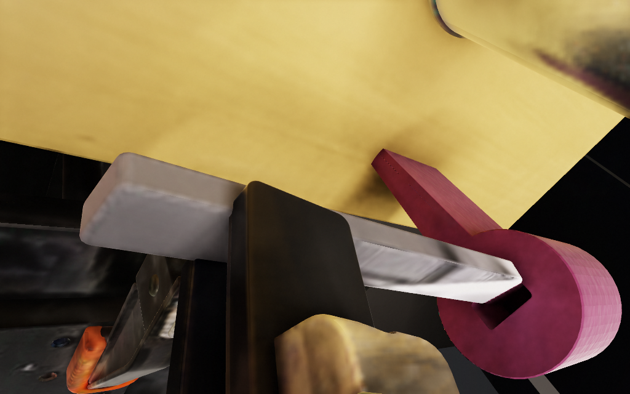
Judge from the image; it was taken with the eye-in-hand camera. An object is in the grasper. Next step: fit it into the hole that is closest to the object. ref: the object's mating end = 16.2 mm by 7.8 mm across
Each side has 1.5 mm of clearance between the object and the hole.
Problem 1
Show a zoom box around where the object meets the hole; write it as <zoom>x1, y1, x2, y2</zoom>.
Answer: <zoom>400, 140, 600, 340</zoom>
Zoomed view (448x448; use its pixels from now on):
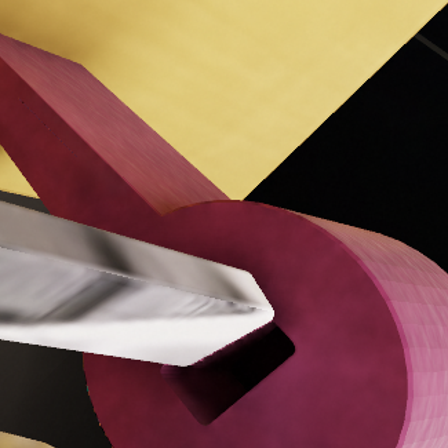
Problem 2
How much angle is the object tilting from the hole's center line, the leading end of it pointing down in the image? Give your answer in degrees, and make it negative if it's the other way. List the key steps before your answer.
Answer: Leading end at (221, 319)
50 mm back along its center line: (14, 273)
If it were straight, that would be at (28, 310)
The difference has a component of 36.9 px up in the image
At about 8.81 px/mm, that's 36.9 / 8.81 = 4.2 mm
Its rear end leans asin(4.2 / 50) = 5° that way, so its leading end points down in the image
Answer: +5
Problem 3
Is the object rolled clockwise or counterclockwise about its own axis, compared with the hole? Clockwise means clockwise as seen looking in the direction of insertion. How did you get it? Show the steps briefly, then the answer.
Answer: Across its leading end, its midline runs from (208, 297) to (235, 343)
Matched to the hole, that would run from (205, 299) to (239, 340)
So it's rolled about 10° clockwise
Answer: clockwise
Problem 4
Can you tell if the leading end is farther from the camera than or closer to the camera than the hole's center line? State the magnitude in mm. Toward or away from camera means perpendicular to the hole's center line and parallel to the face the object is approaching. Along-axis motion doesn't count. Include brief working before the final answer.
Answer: Leading end at (221, 319), hole at (224, 360)
Gap along the axis ≈ 2.5 mm
Pushed straight in, it lands at (229, 320)
Its miss has a component of 8.1 px closer to the camera
Scale that way ≈ 6.64 px/mm
Offset = 8.1 / 6.64 = 1.2 mm
Answer: closer, 1.2 mm
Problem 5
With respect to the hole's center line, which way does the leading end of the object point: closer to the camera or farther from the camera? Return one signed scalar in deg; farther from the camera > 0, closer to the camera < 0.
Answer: -2
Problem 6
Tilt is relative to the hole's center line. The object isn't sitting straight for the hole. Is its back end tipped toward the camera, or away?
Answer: Away
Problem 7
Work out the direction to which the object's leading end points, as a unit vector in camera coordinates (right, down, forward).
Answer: [0.76, 0.24, 0.61]
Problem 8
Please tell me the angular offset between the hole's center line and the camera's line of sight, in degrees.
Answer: 24°
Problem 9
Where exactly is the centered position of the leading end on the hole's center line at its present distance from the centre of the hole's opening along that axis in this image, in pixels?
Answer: (216, 360)
